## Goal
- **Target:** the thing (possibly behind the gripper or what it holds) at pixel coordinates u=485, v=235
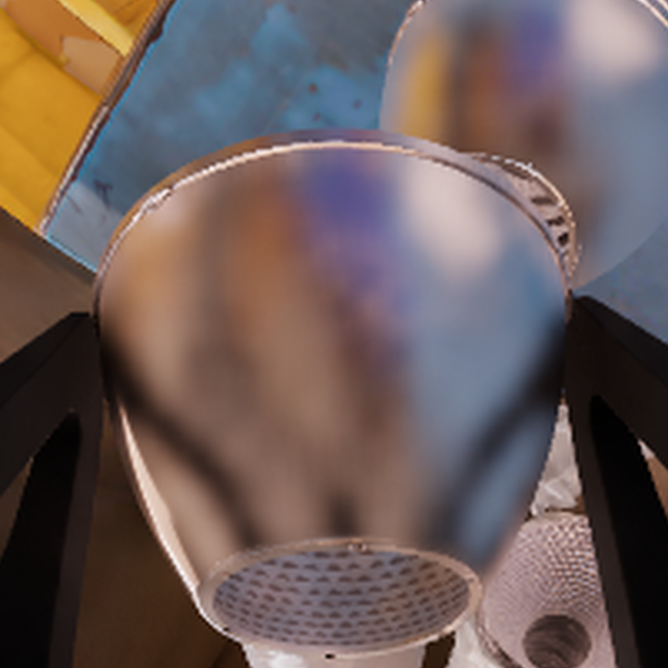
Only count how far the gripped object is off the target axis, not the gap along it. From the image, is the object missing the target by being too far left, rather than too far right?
Yes

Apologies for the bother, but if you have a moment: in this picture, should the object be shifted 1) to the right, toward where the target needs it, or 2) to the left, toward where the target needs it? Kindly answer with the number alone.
1

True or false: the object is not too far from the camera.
False

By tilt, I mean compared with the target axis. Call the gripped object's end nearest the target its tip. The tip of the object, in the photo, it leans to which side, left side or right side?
left

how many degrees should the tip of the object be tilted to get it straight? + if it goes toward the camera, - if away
+10°

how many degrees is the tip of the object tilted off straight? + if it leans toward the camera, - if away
-10°
